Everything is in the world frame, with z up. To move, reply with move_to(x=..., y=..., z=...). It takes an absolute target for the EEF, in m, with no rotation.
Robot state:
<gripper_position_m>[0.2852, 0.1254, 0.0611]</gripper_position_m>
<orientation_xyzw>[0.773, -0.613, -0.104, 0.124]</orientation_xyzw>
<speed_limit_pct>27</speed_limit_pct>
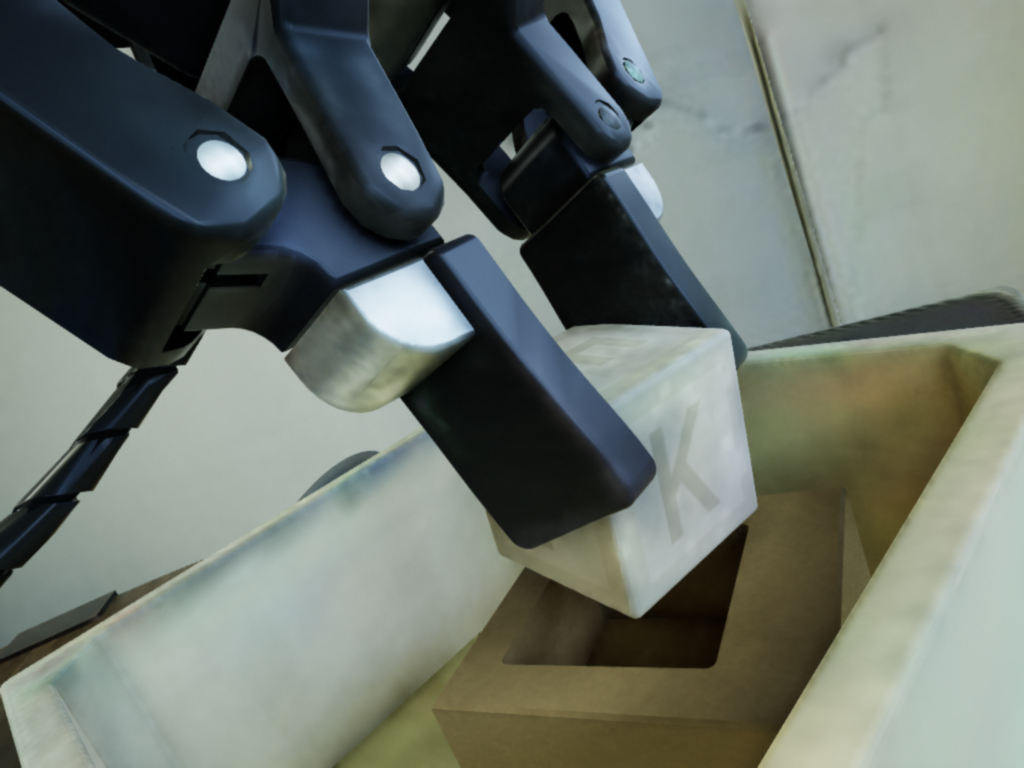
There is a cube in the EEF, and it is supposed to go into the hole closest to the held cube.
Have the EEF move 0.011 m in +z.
move_to(x=0.2852, y=0.1254, z=0.0721)

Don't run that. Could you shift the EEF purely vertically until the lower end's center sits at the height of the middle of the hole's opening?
move_to(x=0.2852, y=0.1254, z=0.0550)
